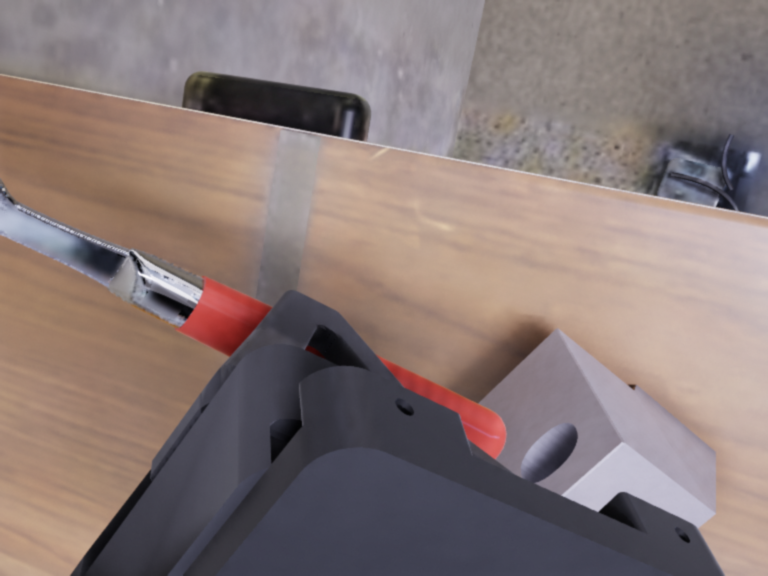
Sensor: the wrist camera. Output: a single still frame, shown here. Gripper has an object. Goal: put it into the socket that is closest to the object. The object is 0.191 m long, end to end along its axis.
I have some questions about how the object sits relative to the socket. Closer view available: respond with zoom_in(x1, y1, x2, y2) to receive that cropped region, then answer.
zoom_in(430, 356, 650, 576)
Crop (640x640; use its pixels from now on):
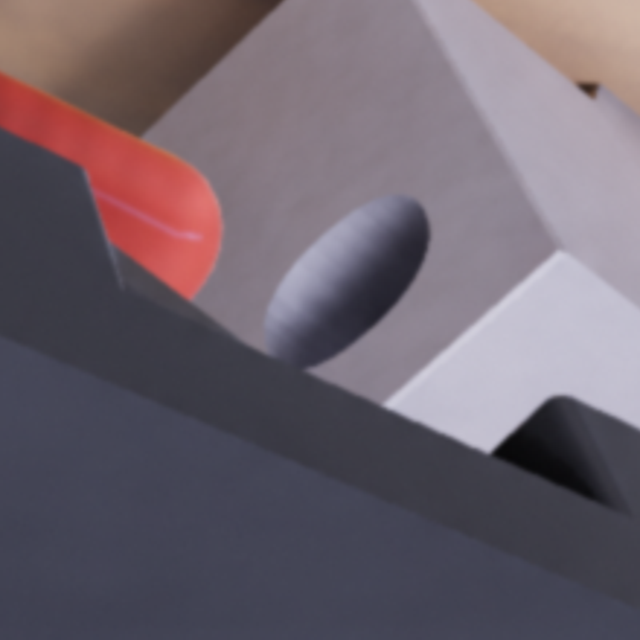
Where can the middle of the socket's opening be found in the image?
x=345, y=281
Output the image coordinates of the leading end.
x=186, y=272
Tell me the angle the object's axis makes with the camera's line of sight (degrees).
54
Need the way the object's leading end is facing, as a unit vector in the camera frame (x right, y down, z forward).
[0.79, 0.44, 0.42]
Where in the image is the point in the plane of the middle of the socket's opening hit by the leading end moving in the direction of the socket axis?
x=321, y=368
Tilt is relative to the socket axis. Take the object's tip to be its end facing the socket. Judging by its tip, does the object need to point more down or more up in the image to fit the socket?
down
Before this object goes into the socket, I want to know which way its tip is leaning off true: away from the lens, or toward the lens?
Away from the lens
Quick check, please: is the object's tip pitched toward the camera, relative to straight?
No
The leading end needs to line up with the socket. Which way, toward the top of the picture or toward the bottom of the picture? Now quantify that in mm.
7.6 mm up
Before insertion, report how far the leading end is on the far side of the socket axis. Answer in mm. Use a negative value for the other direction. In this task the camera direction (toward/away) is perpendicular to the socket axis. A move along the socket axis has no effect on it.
-4.3
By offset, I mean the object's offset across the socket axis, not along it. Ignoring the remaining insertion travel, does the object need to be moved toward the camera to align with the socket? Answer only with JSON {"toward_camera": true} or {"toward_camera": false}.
{"toward_camera": false}
